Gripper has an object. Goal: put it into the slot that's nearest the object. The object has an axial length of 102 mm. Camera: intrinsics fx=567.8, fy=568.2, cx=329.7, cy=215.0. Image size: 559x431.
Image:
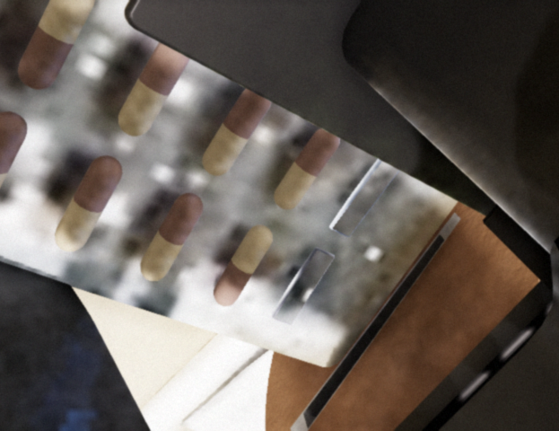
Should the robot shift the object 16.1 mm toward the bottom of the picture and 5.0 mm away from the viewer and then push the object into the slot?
No. Swing the object's tail end 3.8° away from the viewer, pivoting on its leading end. Then make that move, and guide it straight in.
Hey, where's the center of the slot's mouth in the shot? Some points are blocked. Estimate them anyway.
(371, 335)
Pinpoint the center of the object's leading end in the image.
(401, 276)
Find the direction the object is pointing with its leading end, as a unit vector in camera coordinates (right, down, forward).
[0.77, 0.38, 0.51]
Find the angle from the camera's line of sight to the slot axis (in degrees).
54.4°
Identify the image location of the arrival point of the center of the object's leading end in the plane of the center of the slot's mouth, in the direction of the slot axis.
(407, 279)
